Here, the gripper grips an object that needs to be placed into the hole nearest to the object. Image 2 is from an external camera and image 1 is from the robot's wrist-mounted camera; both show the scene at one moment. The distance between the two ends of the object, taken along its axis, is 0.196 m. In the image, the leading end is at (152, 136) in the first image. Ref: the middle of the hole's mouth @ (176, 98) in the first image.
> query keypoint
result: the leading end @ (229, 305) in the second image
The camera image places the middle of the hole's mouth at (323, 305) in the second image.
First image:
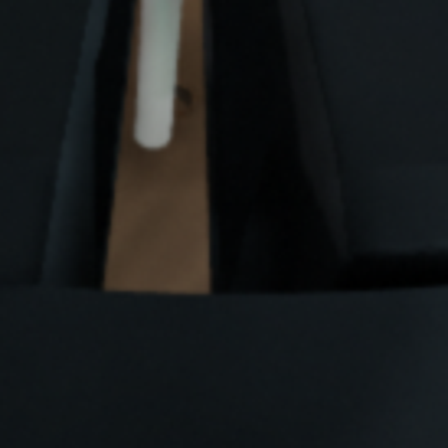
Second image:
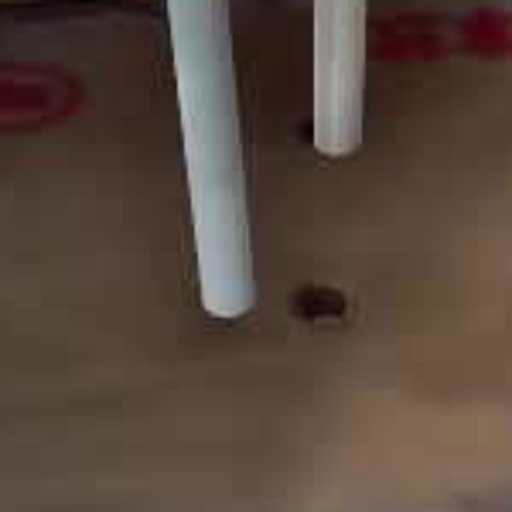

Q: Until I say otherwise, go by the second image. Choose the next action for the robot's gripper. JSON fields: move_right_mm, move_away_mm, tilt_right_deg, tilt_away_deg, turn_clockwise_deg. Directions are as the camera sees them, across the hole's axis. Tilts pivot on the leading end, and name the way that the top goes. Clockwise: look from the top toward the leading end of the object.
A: {"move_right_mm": 8.5, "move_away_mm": 1.2, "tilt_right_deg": -2, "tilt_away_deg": -9, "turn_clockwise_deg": 0}
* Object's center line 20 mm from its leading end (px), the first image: (157, 61)
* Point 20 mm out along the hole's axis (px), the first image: (199, 37)
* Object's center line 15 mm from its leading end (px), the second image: (215, 170)
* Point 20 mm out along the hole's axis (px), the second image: (307, 149)
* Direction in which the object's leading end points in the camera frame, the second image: [0.04, 0.79, 0.62]
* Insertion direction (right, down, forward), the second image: [0.06, 0.68, 0.73]
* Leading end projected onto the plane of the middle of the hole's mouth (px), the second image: (233, 327)
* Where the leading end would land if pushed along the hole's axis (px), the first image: (149, 144)
